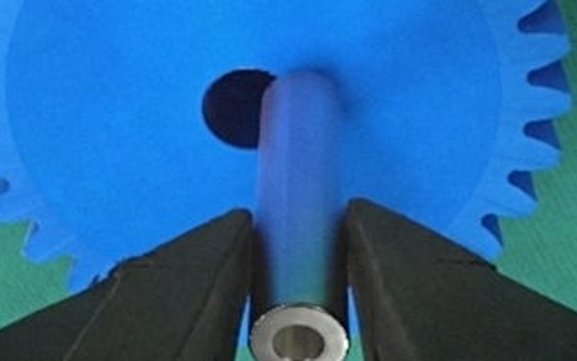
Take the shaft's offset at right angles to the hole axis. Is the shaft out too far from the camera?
No
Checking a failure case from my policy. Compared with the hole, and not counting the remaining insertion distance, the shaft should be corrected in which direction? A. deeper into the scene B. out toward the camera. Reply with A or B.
A
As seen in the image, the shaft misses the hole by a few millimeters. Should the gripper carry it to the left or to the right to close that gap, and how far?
To the left, 7.9 mm
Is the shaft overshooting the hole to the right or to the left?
right
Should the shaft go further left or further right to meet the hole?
left
